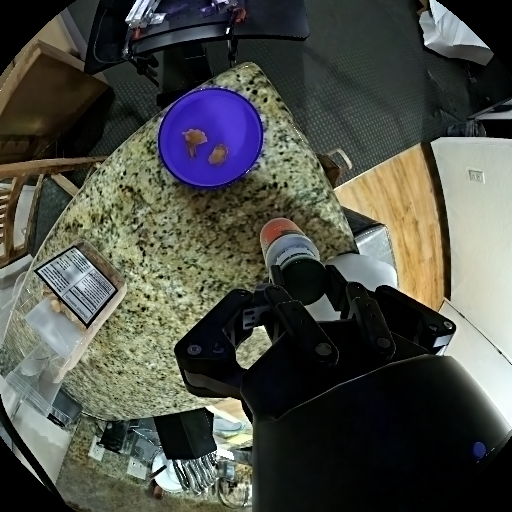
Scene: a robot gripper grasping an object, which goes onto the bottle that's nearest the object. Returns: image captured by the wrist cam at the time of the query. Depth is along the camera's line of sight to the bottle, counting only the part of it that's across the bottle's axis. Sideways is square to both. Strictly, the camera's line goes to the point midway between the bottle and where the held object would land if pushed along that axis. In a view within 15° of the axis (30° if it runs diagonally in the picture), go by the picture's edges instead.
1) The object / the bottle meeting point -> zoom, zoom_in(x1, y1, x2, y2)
zoom_in(250, 220, 350, 320)
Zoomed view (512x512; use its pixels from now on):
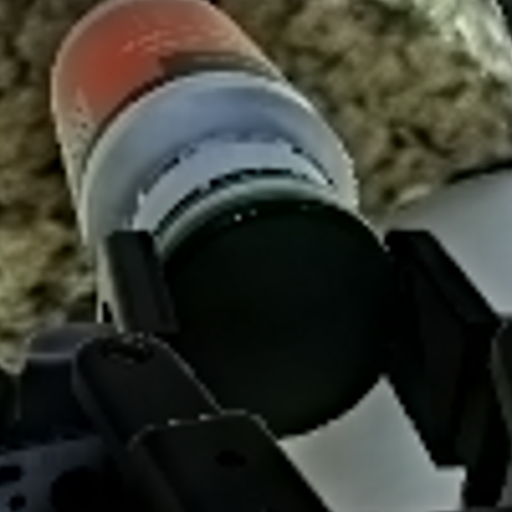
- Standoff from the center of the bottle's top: 6.0 mm
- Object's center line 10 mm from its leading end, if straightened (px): (277, 323)
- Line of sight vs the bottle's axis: 31 deg
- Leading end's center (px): (261, 292)
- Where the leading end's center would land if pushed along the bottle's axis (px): (251, 274)
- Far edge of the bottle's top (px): (296, 359)
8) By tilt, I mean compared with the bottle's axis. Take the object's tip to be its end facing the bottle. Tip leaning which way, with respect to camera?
Away from the camera.
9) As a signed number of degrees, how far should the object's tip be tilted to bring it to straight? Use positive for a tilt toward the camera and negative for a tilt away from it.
+6°
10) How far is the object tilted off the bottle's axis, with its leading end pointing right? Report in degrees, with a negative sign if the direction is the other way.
+1
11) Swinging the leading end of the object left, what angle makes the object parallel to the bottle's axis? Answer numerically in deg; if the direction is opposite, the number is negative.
+1
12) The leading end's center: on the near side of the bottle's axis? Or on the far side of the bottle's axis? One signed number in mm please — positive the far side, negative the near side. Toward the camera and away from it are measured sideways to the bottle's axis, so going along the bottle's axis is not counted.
-0.3
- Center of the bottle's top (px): (253, 275)
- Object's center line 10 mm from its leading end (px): (273, 318)
